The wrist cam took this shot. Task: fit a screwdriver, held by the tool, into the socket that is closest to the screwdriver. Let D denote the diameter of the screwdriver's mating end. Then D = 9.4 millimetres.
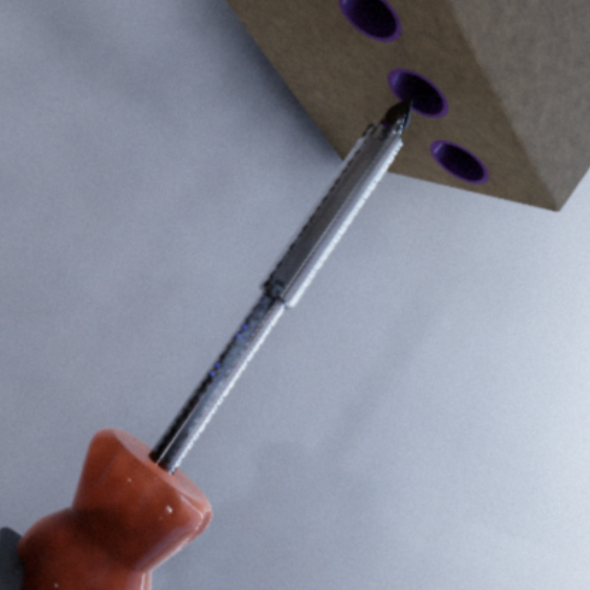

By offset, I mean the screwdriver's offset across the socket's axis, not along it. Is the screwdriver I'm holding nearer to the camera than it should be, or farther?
It's nearer than it should be.
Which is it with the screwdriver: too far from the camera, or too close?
Too close to the camera, 5.5 mm.
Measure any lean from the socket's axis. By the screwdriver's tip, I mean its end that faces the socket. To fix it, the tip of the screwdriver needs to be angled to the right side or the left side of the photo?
It needs to be angled to the right side.
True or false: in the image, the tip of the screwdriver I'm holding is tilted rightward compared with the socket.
False
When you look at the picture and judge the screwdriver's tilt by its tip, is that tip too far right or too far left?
The tip is too far left.
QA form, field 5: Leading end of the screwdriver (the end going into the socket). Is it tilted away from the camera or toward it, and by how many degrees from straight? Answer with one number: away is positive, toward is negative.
-2°
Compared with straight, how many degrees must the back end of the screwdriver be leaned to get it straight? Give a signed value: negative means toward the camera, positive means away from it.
-2°
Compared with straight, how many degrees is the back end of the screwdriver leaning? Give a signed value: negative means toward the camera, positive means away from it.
+2°
